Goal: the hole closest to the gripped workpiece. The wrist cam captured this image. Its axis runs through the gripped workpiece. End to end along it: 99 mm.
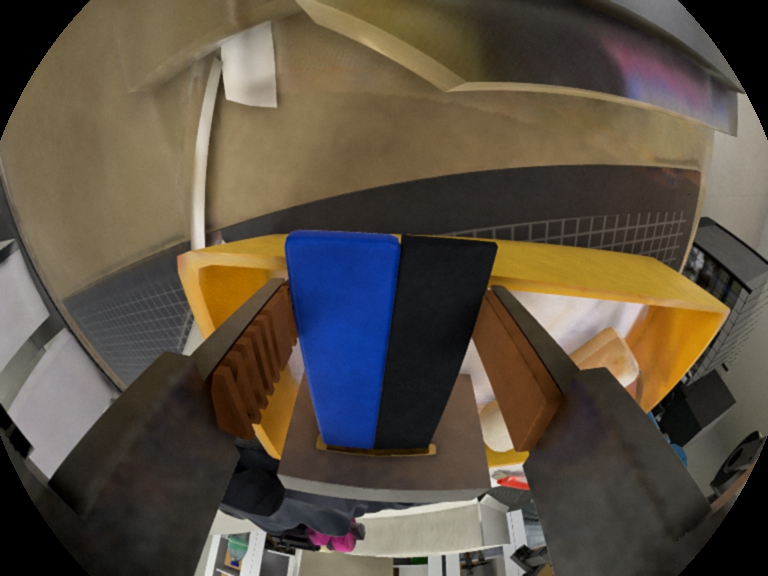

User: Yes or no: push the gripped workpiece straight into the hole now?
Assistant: No. Tilt the gripped workpiece's back end 4 degrees right, pivoting on its leading end. Shift the gripped workpiece 0.8 mm right. Then guide it straight in.
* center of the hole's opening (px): (377, 448)
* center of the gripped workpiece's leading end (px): (376, 445)
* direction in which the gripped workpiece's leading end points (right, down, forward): [-0.07, 0.82, 0.57]
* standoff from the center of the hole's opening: 4.4 mm
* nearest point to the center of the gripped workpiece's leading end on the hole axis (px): (378, 445)
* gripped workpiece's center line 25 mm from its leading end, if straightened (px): (384, 419)
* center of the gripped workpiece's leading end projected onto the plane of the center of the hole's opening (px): (375, 448)
